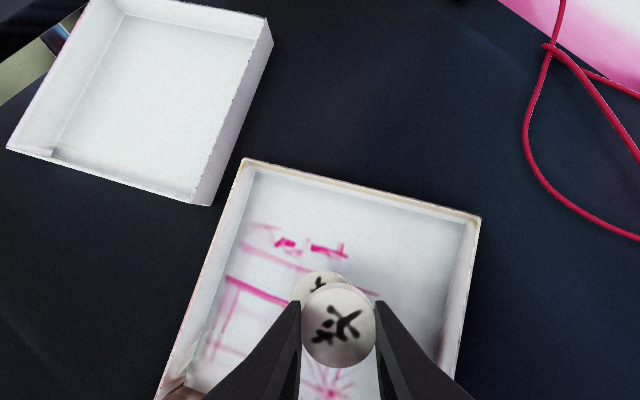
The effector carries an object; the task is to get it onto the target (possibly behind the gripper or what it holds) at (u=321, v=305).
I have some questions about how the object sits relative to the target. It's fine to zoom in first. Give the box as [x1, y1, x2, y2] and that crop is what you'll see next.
[240, 230, 410, 400]
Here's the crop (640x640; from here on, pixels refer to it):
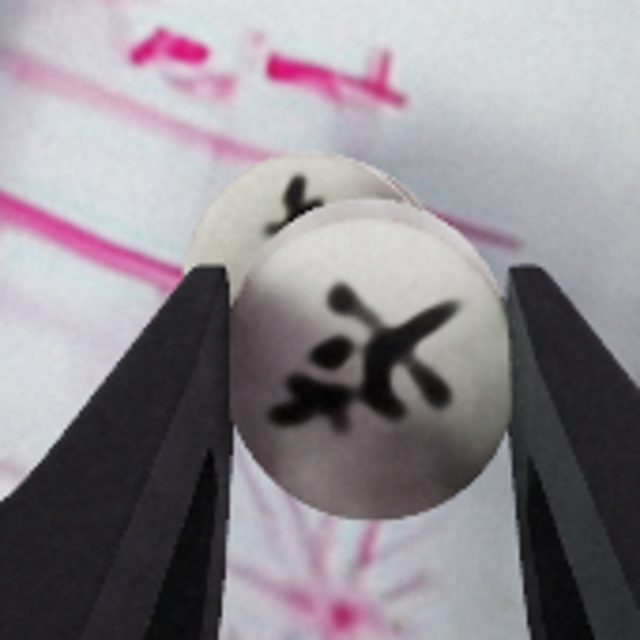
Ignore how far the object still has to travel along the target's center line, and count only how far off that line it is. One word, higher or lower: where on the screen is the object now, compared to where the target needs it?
lower
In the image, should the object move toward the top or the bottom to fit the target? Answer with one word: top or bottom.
top
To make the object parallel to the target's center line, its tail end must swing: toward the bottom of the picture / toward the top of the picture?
up
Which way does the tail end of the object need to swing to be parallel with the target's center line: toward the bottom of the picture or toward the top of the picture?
up
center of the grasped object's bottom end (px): [369, 334]
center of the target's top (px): [306, 283]
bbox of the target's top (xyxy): [181, 152, 433, 419]
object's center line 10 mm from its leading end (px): [369, 368]
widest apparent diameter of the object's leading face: 280 px
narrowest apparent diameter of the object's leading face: 269 px
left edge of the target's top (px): [179, 282]
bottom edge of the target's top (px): [306, 422]
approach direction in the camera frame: [0.09, 0.25, 0.96]
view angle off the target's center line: 7 deg
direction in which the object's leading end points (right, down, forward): [0.06, 0.08, 0.99]
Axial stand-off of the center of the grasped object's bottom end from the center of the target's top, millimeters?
Unclear from nearly end-on: roughly 0 to 11 mm. A look from the side would settle it.
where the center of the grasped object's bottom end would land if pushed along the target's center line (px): [371, 327]
